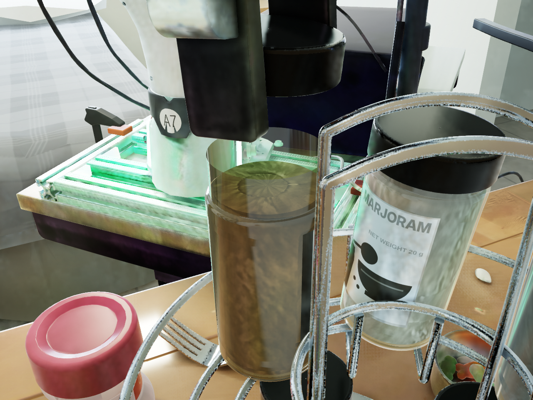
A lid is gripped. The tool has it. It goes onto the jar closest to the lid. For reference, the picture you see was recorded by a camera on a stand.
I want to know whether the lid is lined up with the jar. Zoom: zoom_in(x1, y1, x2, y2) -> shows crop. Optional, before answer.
zoom_in(120, 0, 400, 280)
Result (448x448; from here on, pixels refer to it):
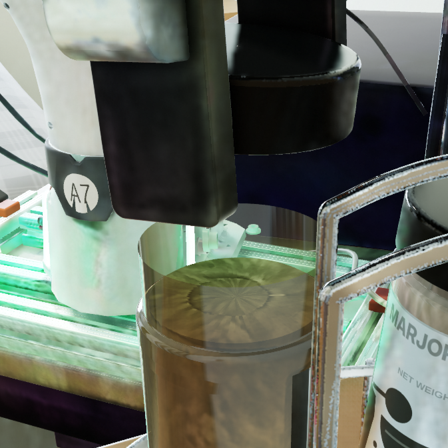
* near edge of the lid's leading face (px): [234, 155]
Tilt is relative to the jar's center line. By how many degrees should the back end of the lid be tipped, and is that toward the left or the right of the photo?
5.1°, toward the left.
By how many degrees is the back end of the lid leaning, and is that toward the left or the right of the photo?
5.1°, toward the right.
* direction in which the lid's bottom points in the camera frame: [-0.07, 0.85, 0.51]
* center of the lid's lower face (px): [234, 114]
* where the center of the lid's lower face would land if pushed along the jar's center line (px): [237, 295]
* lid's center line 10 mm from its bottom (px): [237, 60]
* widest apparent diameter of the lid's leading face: 238 px
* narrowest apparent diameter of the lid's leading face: 71 px
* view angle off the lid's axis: 73.3 degrees
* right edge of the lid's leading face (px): [351, 122]
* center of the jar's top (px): [236, 295]
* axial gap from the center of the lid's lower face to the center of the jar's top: 39 mm
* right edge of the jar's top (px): [324, 293]
